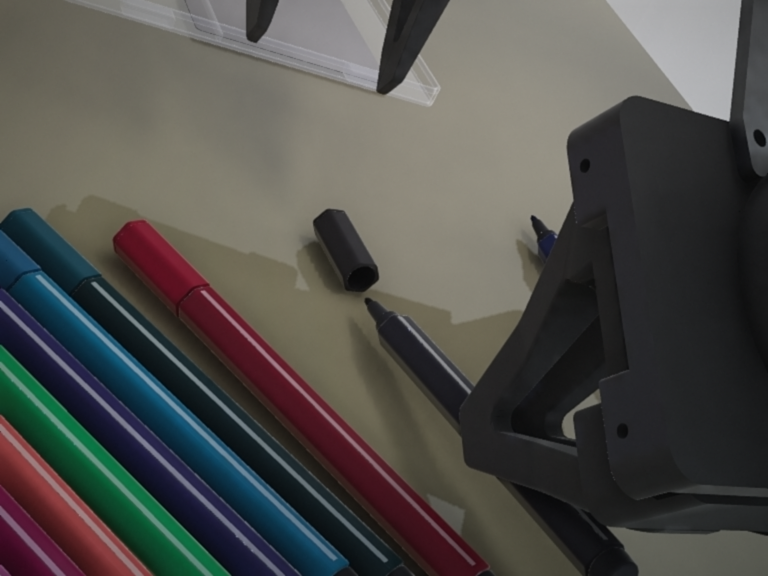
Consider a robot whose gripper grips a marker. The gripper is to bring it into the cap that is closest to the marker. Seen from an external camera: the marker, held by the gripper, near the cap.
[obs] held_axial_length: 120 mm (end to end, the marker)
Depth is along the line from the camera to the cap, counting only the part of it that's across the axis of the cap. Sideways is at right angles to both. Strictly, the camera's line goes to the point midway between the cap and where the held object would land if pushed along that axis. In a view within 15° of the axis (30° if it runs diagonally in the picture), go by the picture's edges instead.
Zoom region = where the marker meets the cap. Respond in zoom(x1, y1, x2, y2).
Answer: zoom(260, 230, 430, 400)
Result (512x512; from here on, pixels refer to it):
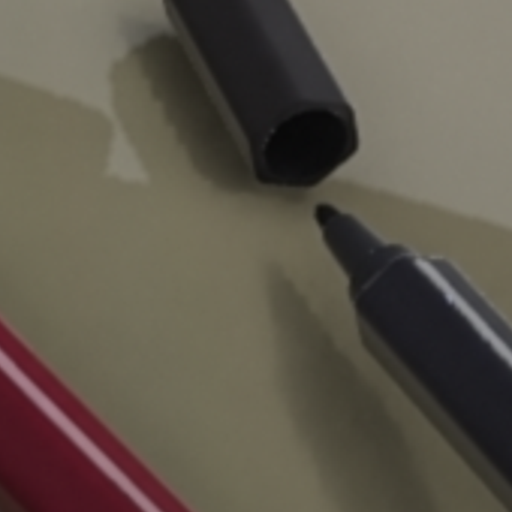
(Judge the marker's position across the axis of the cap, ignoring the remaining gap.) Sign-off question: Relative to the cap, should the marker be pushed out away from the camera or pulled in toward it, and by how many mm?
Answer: Out away from the camera, 2.3 mm
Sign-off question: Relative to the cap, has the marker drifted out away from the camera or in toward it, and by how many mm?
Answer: In toward the camera, 2.3 mm
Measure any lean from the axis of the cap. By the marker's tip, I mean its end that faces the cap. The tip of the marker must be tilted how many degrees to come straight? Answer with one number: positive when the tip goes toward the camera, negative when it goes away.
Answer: +6°
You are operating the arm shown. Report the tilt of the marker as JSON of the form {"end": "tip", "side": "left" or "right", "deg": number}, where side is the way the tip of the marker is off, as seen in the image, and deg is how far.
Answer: {"end": "tip", "side": "left", "deg": 8}
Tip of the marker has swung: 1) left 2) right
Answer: 1
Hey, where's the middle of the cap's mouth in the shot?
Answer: (305, 145)
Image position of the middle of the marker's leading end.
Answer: (317, 205)
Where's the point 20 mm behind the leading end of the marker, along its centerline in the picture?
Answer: (419, 317)
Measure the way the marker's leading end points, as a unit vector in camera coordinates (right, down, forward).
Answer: [-0.45, -0.48, 0.75]
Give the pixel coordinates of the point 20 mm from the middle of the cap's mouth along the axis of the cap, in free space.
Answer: (385, 284)
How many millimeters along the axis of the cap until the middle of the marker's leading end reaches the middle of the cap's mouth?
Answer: 9.6 mm
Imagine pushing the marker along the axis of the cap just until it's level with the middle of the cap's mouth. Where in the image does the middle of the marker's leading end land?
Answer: (280, 139)
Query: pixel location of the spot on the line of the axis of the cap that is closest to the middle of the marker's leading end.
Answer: (343, 210)
